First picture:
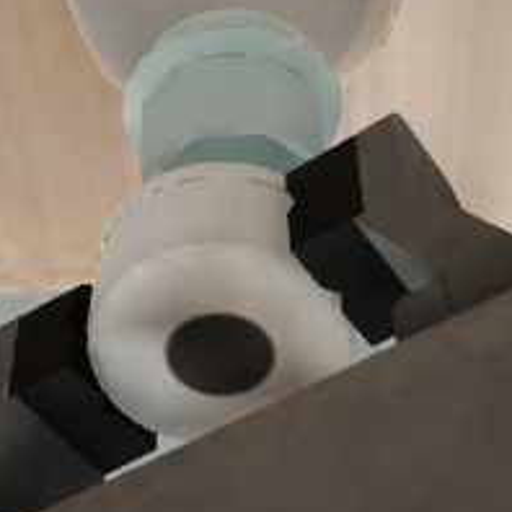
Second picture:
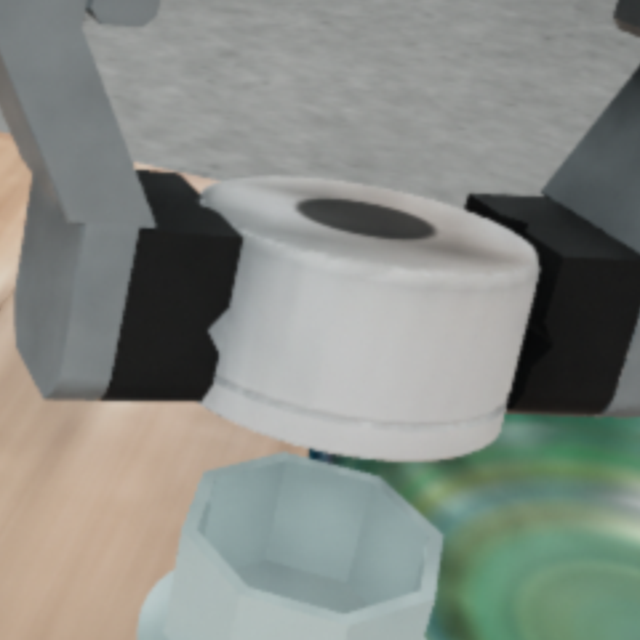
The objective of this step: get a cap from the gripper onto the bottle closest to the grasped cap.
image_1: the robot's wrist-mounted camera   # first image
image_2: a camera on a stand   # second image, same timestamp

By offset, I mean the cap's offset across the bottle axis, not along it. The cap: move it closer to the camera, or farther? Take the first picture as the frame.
Farther

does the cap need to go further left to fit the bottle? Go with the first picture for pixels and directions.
no

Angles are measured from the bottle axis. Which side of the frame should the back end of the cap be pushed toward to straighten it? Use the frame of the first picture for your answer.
Right

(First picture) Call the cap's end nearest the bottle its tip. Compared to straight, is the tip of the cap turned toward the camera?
No
